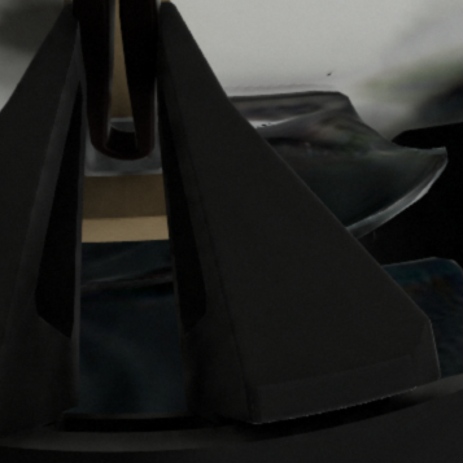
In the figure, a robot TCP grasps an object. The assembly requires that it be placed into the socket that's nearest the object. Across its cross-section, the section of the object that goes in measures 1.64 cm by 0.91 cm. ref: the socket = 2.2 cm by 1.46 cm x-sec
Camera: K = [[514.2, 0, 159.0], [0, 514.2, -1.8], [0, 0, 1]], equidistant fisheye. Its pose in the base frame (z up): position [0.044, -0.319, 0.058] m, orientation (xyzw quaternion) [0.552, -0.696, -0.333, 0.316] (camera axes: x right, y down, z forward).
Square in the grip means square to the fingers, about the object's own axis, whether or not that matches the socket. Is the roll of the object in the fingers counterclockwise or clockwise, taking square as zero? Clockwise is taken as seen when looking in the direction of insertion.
Clockwise
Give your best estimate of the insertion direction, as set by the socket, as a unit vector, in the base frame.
[-0.97, 0.23, 0.00]
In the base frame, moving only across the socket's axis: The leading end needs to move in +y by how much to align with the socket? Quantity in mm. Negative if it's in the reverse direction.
+0.1
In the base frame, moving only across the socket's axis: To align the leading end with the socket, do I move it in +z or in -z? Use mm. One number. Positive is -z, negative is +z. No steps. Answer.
+2.4
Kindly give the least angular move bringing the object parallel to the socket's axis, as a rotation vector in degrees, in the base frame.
[-2, -10, 0]
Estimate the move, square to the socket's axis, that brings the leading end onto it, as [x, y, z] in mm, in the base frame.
[0.0, 0.1, -2.4]
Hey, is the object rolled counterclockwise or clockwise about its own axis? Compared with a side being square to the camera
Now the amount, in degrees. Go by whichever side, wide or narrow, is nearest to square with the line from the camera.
Clockwise, 10°
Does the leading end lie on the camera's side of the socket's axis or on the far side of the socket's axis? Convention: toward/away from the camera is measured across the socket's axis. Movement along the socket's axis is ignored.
Camera's side
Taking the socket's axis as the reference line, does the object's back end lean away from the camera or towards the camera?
Away
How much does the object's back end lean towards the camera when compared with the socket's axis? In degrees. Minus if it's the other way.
-10
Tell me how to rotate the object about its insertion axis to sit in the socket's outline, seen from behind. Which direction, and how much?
Counterclockwise, 9 degrees
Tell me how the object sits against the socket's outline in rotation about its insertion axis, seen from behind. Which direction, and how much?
Clockwise, 9 degrees
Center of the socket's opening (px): (124, 145)
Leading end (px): (124, 149)
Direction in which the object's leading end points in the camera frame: [-0.03, 0.72, 0.69]
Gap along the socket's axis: 3.7 mm
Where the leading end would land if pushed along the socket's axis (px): (124, 153)
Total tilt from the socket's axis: 10°
